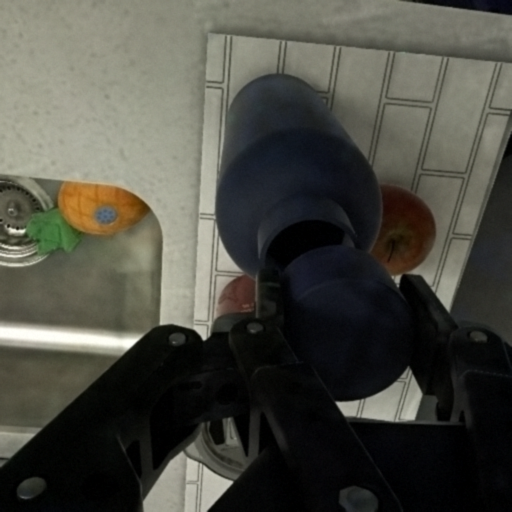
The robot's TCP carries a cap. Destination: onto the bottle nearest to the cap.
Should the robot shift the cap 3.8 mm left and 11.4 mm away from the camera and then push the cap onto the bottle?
Not yet. That move goes the wrong way. Swing the cap's tail end 6° away from the camera, pivoting on its leading end. Move the cap 3.8 mm left and 11.4 mm toward the camera. Then slide it straight on.
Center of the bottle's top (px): [310, 262]
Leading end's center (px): [333, 302]
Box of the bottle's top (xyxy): [259, 214, 362, 306]
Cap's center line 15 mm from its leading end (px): [339, 323]
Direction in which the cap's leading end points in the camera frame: [0.00, -0.36, 0.93]
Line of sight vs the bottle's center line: 28°
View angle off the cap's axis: 28°
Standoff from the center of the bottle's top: 10.8 mm
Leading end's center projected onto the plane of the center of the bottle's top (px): [328, 286]
